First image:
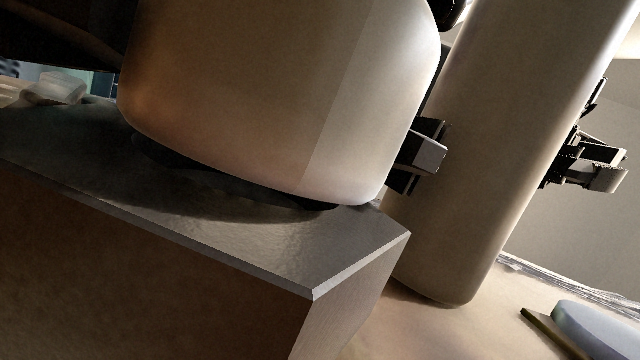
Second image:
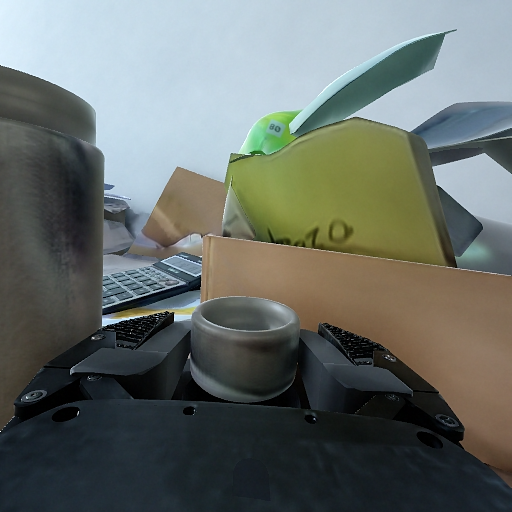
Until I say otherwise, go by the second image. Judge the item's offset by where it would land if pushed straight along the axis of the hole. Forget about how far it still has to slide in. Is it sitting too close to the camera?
No
